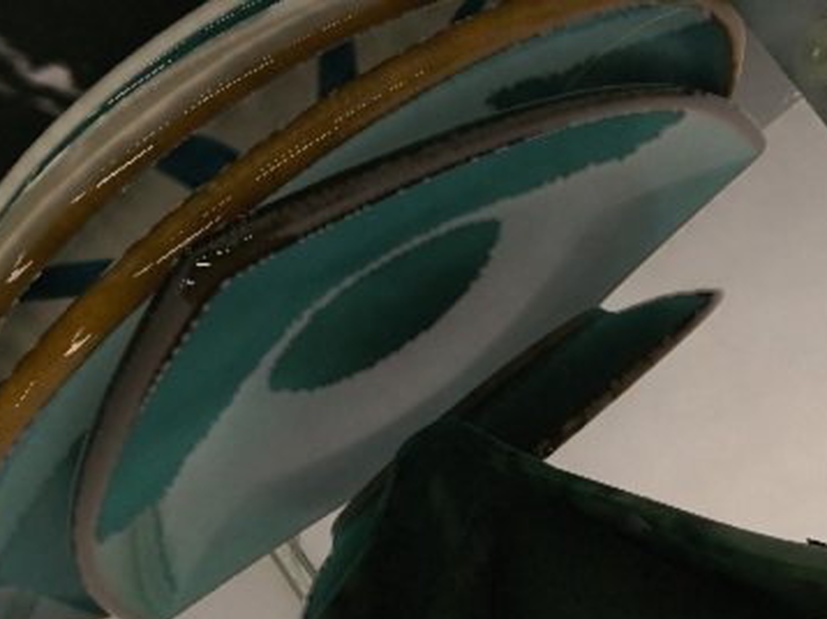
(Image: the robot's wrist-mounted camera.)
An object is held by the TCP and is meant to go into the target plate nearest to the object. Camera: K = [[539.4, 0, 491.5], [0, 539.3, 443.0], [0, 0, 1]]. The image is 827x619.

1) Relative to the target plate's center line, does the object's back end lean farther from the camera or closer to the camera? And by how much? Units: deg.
1° farther
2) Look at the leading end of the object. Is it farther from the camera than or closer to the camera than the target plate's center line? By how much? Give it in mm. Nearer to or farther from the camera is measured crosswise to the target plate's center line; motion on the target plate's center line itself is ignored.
Hard to tell from this view: probably between 5.0 mm farther and 18.0 mm farther. A closer look or another angle would help.
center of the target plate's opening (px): (459,360)
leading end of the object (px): (468,422)
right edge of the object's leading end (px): (598,314)
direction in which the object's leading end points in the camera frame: [-0.64, -0.77, 0.04]
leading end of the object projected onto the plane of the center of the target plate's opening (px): (442,385)
